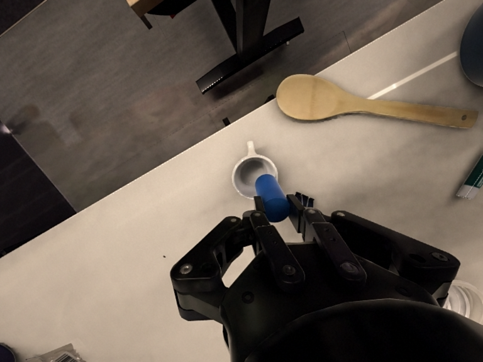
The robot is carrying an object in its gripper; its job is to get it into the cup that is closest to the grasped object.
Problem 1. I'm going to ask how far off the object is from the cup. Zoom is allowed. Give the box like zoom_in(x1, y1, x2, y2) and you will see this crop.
zoom_in(200, 130, 320, 250)
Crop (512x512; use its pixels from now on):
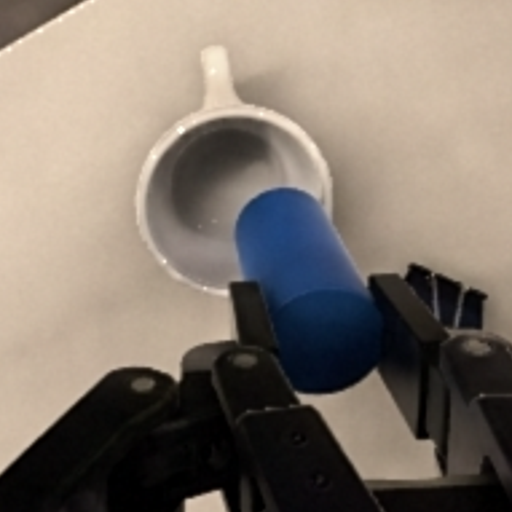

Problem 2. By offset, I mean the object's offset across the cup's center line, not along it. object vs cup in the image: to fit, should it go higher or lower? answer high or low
high

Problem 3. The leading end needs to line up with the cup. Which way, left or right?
left

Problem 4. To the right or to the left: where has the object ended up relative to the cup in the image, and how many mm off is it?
To the right, 13.5 mm

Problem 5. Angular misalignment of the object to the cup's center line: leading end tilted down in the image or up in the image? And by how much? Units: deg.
up, 11°

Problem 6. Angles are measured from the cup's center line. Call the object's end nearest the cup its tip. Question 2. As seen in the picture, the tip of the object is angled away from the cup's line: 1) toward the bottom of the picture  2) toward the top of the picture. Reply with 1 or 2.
2
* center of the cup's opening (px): (235, 207)
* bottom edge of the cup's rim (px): (234, 292)
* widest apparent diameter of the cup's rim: 179 px
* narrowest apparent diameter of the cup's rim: 171 px
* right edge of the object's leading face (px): (329, 231)

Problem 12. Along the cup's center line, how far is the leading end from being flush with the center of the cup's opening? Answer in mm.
Unclear from nearly end-on: probably 4 to 27 mm. A side view would help.
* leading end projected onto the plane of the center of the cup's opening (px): (278, 225)
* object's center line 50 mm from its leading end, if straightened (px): (312, 283)
